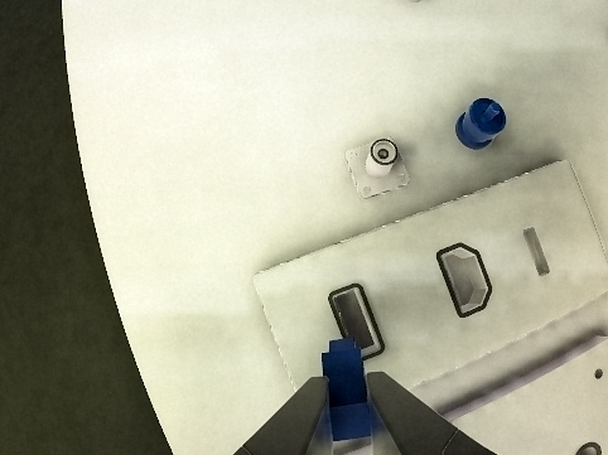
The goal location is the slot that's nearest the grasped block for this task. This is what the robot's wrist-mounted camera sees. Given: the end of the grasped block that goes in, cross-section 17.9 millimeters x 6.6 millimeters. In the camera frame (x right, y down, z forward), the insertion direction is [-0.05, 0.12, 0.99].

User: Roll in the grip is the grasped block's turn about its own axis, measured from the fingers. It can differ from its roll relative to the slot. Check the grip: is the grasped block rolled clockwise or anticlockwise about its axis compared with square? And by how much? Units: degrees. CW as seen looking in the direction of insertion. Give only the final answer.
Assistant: 6° anticlockwise

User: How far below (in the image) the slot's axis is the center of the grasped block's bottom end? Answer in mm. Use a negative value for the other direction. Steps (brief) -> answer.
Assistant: Leading end at (347,368), slot at (356,323)
Gap along the axis ≈ 12.9 mm
Pushed straight in, it lands at (344,361)
Its miss has a component of 37.9 px toward the bottom of the picture
Scale that way ≈ 3.29 px/mm
Offset = 37.9 / 3.29 = 11.5 mm
So: 11.5

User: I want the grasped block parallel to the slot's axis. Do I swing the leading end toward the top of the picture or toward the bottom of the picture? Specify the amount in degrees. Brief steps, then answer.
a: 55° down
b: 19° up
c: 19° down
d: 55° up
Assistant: Leading end at (347,368)
20 mm back along its center line: (349,408)
If it were straight, that would be at (352,382)
The difference has a component of 27.1 px toward the bottom of the picture
At about 4.19 px/mm, that's 27.1 / 4.19 = 6.5 mm
Its tail end leans asin(6.5 / 20) = 19° that way, so its leading end points toward the top of the picture
So: c

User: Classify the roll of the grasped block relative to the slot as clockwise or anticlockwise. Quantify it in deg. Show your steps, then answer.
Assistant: Across its leading end, its midline runs from (335,369) to (359,366)
Matched to the slot, that would run from (335,371) to (358,364)
So it's rolled about 10° clockwise
So: 10° clockwise

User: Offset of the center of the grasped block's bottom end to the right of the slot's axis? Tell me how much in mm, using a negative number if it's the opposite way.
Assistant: -3.7

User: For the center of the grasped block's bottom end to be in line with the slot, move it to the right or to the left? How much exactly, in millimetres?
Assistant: 3.7 mm right

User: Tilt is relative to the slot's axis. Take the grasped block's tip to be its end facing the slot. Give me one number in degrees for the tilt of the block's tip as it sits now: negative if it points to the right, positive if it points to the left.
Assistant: -2°

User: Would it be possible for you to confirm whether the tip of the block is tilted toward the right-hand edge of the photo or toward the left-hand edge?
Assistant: It is tilted toward the right-hand edge.

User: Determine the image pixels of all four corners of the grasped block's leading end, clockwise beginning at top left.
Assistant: (329,340), (353,336), (364,393), (340,397)

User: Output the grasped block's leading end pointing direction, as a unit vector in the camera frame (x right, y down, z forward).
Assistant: [-0.01, -0.21, 0.98]
